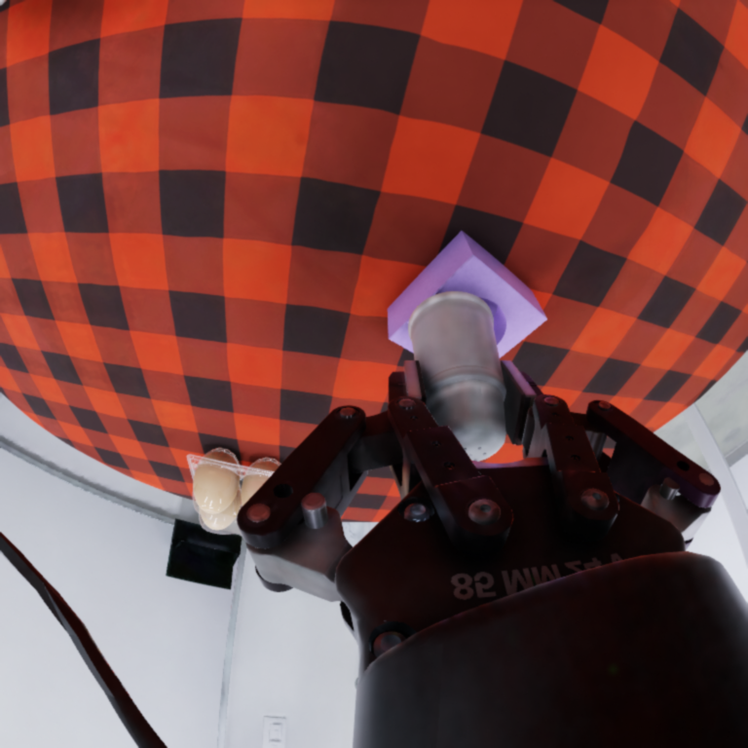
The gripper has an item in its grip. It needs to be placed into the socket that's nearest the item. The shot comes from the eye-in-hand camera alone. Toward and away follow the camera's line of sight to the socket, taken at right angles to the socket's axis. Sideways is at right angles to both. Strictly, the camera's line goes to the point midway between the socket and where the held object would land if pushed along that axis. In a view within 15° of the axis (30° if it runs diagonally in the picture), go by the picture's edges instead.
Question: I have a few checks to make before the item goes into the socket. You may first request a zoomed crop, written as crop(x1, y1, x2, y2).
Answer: crop(300, 240, 610, 550)
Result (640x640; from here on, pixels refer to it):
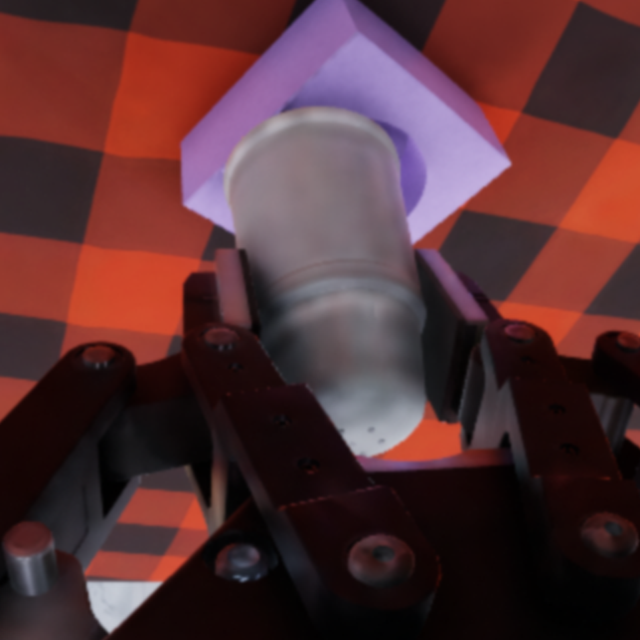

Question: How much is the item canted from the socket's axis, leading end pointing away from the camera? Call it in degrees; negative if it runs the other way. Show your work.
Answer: Leading end at x=311, y=174
50 mm back along its center line: x=339, y=343
If it were straight, that would be at x=346, y=331
The difference has a component of 10.5 px further from the camera
At about 3.13 px/mm, that's 10.5 / 3.13 = 3.4 mm
Its rear end leans asin(3.4 / 50) = 4° that way, so its leading end points nearer to the camera
Answer: -4

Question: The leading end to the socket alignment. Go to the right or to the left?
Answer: right

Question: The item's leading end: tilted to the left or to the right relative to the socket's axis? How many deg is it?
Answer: right, 2°

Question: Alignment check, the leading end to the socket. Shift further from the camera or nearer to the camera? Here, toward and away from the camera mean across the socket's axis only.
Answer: further

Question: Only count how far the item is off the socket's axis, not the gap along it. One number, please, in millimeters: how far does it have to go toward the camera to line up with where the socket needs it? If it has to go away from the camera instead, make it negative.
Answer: -16.5 mm
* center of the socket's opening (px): x=348, y=186
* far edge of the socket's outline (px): x=361, y=243
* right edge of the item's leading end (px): x=397, y=154
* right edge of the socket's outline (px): x=426, y=166
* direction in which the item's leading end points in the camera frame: [0.02, -0.76, 0.64]

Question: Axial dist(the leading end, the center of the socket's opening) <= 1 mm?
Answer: no
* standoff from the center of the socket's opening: 11.5 mm
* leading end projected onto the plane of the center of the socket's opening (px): x=304, y=146
